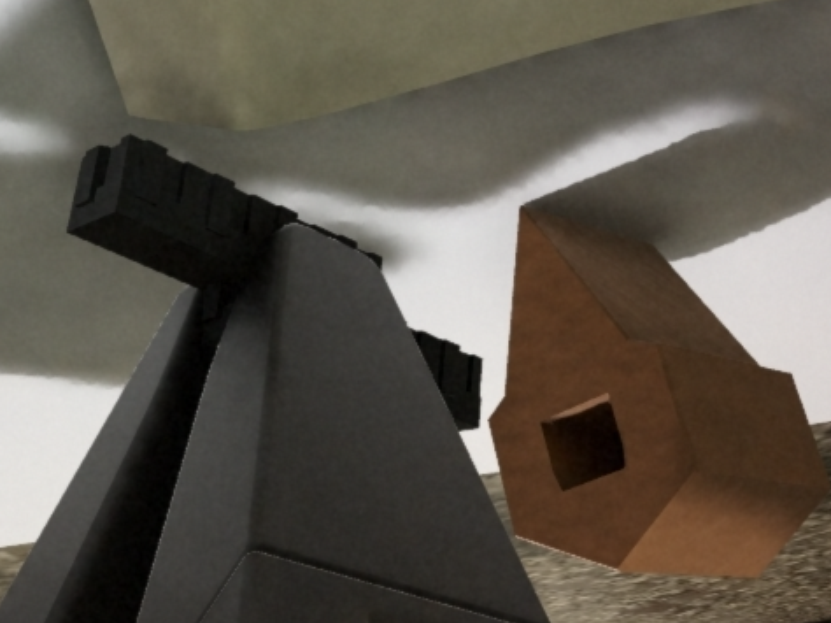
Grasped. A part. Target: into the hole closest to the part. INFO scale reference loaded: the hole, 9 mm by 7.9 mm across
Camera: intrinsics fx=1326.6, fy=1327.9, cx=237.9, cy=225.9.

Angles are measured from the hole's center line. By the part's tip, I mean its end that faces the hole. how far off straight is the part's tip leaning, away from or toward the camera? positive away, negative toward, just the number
-4°
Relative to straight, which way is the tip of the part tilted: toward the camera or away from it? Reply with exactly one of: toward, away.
toward
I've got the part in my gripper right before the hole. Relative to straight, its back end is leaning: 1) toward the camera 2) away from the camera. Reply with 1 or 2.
2
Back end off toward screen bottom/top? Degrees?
Toward screen top, 11°
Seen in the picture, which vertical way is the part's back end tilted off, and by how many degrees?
Up, 11°
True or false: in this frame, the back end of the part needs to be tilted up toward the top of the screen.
False
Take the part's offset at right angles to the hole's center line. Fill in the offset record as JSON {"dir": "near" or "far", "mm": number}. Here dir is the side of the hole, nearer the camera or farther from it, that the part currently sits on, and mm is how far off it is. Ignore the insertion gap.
{"dir": "near", "mm": 0.6}
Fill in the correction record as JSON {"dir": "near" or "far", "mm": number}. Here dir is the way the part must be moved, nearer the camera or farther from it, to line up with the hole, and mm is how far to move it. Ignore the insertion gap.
{"dir": "far", "mm": 0.6}
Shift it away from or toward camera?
Away
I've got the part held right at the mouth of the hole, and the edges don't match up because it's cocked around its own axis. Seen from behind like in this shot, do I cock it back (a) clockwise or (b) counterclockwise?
b
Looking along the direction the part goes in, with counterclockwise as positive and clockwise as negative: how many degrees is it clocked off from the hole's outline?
-13°
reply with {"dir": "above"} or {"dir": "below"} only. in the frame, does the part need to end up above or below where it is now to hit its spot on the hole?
{"dir": "below"}
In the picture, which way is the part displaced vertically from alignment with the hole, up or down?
Up
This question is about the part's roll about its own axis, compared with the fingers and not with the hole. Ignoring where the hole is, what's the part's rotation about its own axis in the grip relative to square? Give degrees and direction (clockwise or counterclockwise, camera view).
11° clockwise
